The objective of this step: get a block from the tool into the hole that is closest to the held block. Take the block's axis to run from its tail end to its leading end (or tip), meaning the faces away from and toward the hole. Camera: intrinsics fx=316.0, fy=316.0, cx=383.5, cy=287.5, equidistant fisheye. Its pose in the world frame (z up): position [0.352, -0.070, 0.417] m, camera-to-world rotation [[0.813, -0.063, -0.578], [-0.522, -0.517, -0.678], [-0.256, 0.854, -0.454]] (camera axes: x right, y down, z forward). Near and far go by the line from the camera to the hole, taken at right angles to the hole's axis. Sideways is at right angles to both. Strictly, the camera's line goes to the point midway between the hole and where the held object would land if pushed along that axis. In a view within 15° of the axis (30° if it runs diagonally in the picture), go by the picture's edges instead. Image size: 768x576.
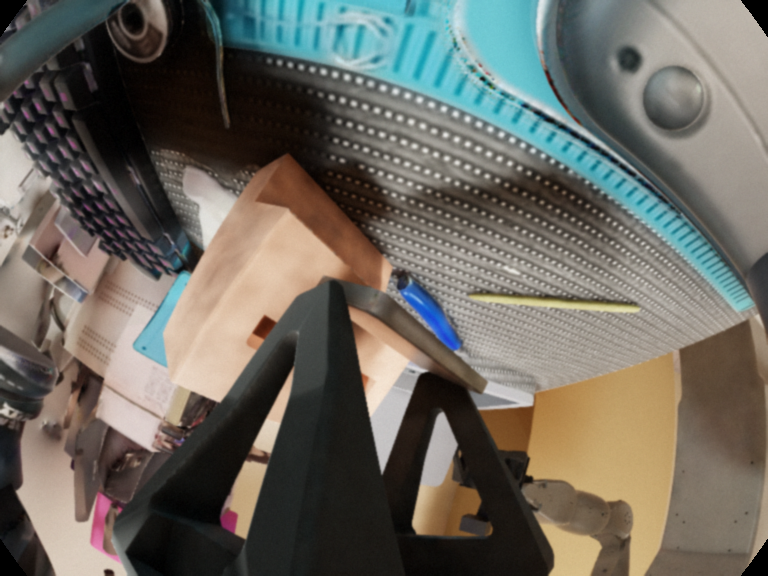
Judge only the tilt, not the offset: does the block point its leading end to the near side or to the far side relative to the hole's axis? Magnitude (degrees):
far side, 6.7 deg

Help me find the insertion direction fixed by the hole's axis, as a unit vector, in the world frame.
[-0.91, 0.00, -0.41]

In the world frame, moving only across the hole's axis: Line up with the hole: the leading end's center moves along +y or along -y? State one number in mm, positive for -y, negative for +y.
2

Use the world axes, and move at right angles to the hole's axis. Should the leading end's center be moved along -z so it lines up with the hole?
no

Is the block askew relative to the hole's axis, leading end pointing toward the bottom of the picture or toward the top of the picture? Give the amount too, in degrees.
down, 5.3 deg

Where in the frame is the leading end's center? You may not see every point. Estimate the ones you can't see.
[376, 329]

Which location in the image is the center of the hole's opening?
[321, 367]

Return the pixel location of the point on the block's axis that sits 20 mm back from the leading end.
[420, 347]

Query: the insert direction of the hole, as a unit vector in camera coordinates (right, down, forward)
[-0.64, -0.29, 0.71]

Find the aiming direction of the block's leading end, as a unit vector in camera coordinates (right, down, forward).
[-0.63, -0.15, 0.76]

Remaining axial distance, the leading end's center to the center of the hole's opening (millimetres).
14 mm

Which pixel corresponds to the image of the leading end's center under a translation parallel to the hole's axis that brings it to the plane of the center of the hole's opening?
[352, 314]

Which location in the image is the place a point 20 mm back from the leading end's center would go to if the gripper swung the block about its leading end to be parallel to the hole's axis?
[420, 357]

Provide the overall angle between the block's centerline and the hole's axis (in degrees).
8.6 deg
